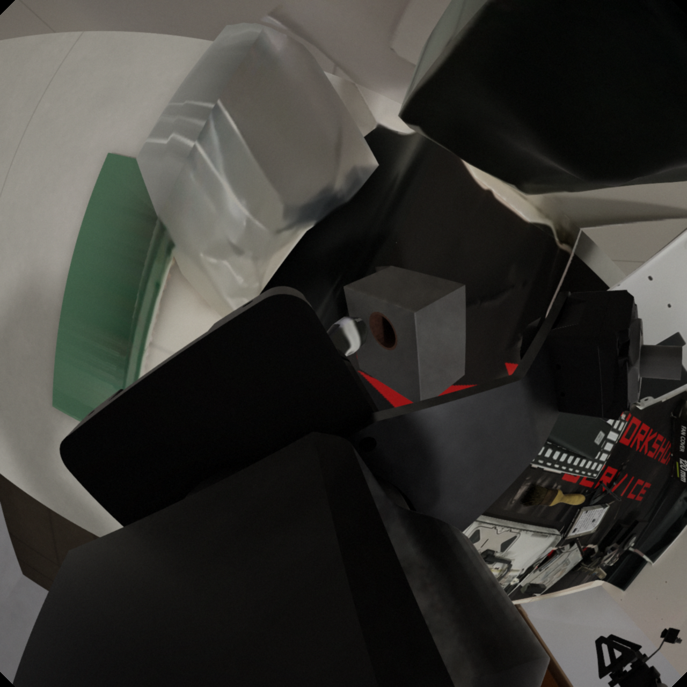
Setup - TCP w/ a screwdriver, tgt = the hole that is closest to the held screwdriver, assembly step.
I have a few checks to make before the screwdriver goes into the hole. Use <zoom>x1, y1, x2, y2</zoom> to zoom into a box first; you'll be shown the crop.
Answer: <zoom>330, 270, 430, 370</zoom>
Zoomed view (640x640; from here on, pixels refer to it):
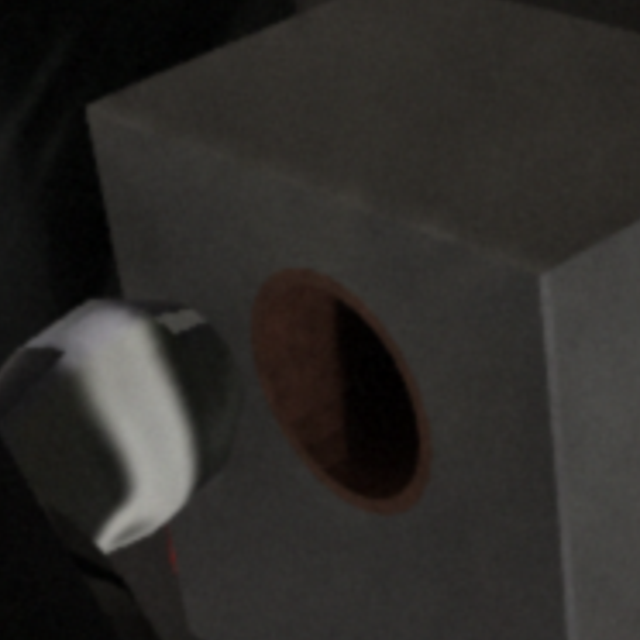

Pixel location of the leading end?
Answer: (186, 363)

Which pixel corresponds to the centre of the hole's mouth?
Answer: (337, 393)

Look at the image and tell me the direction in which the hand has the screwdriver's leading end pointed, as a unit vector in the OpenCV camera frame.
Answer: [0.68, -0.53, 0.50]

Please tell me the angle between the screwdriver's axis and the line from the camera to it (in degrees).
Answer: 56.0°

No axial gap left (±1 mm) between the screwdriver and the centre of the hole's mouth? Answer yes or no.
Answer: No

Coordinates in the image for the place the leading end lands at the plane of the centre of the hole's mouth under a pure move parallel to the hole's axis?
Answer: (289, 310)

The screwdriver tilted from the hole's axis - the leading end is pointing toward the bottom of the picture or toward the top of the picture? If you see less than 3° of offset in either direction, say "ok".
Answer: Up

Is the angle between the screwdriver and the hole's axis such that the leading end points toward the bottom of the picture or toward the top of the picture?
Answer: Up

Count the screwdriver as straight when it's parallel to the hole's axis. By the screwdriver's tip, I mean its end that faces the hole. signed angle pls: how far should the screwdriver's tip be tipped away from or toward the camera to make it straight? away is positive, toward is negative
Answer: -5.7°

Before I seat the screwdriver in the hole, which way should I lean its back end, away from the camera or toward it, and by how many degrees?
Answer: Away from the camera, by 5.7 degrees.

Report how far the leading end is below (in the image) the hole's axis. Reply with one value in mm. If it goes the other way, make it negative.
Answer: -9.1
